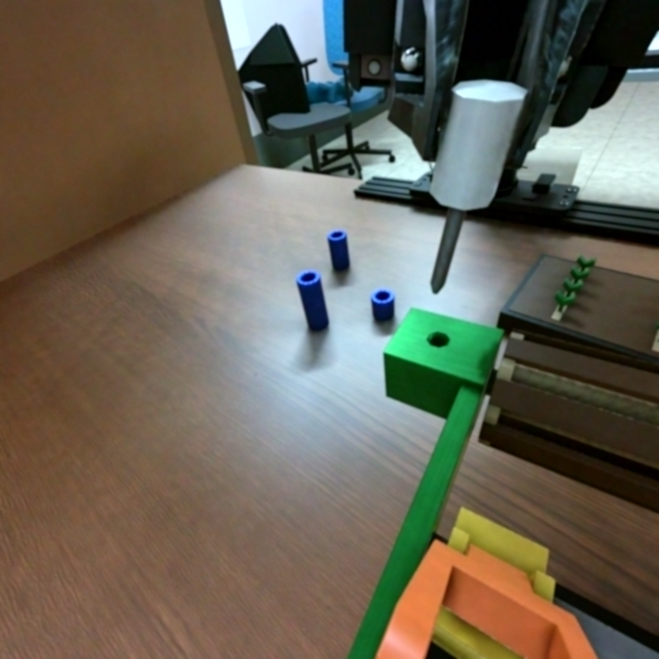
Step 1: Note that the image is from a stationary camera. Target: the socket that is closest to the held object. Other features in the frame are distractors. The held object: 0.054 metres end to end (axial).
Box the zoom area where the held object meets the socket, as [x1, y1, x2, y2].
[310, 150, 570, 410]
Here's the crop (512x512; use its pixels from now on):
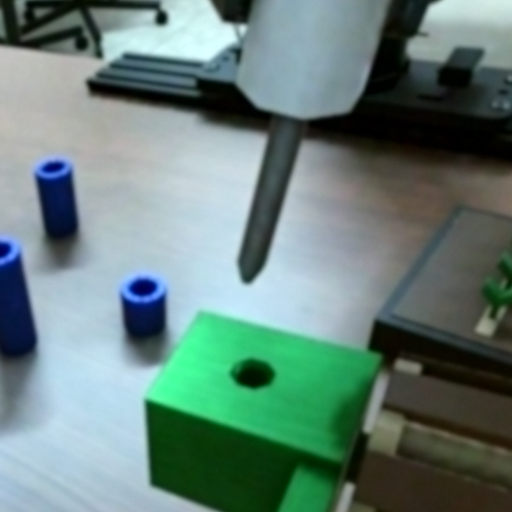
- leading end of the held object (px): [246, 282]
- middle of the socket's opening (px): [252, 373]
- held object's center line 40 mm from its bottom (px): [315, 23]
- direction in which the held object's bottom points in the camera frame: [0.02, 0.67, 0.74]
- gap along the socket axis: 26.2 mm
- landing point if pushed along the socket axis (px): [238, 395]
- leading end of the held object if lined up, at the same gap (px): [262, 260]
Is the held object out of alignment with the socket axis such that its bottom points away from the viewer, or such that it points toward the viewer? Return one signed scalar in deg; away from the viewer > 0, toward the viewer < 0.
+2
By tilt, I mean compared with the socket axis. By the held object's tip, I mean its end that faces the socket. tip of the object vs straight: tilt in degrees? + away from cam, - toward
+2°
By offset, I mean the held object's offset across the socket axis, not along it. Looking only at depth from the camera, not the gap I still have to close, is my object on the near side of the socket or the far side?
It's on the near side.
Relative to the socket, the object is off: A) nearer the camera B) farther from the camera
A
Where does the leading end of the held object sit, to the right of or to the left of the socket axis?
left
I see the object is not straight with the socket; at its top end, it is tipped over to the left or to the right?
It is tipped to the right.
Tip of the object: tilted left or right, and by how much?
Left by 8°
